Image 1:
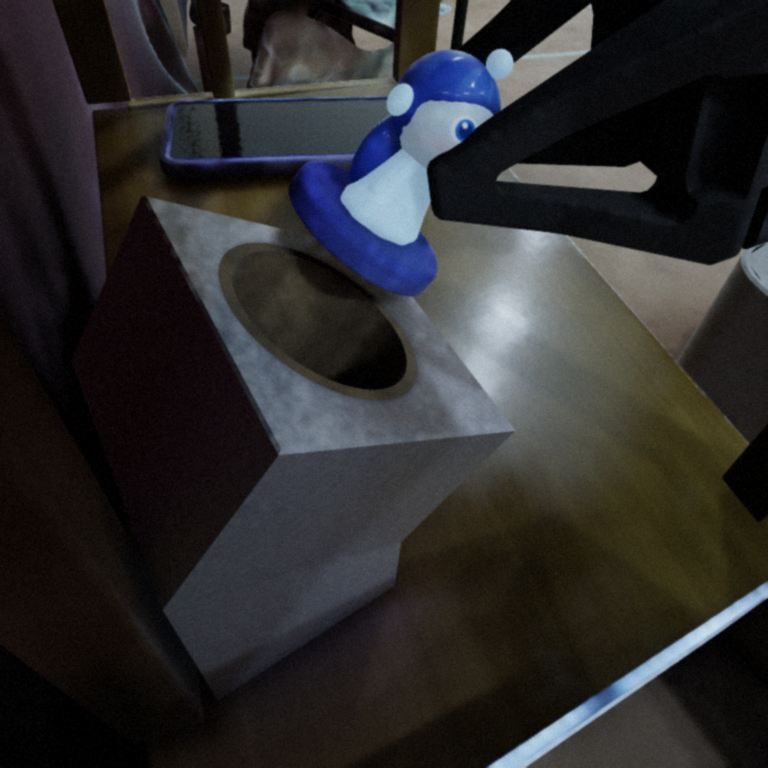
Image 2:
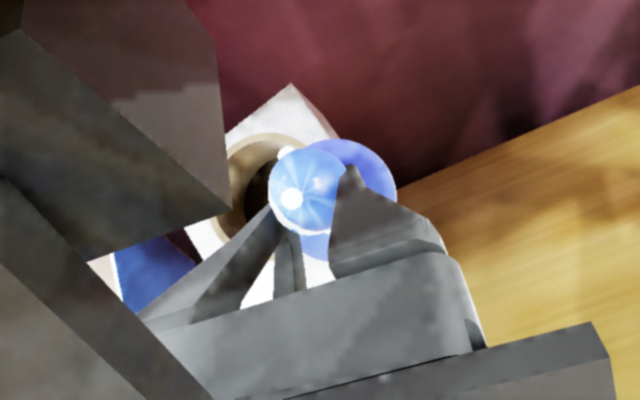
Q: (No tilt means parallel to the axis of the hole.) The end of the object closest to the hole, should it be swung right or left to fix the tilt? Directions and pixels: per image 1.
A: It should be swung right.

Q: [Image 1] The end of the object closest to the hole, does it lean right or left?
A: It leans left.

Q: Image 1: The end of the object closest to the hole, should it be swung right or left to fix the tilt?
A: It should be swung right.

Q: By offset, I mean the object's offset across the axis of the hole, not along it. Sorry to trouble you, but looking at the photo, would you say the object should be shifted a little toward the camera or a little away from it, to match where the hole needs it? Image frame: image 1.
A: toward

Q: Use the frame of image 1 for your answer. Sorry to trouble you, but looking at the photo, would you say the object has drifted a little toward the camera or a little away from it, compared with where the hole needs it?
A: away
